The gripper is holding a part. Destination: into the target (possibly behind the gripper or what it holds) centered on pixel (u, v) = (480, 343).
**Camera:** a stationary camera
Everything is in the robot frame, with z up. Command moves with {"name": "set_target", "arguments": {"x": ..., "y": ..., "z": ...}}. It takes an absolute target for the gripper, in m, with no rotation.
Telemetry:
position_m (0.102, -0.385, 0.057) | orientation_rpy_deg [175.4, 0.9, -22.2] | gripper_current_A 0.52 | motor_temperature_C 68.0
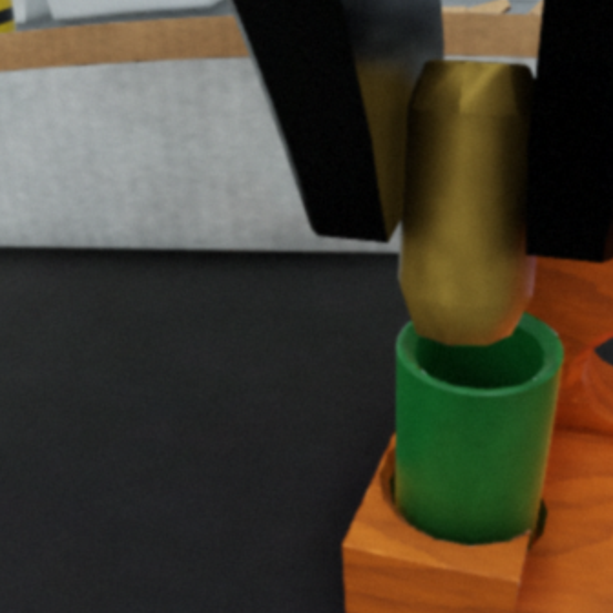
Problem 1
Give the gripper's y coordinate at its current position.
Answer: -0.385 m
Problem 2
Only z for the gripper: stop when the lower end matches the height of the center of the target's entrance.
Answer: {"name": "set_target", "arguments": {"x": 0.102, "y": -0.385, "z": 0.048}}
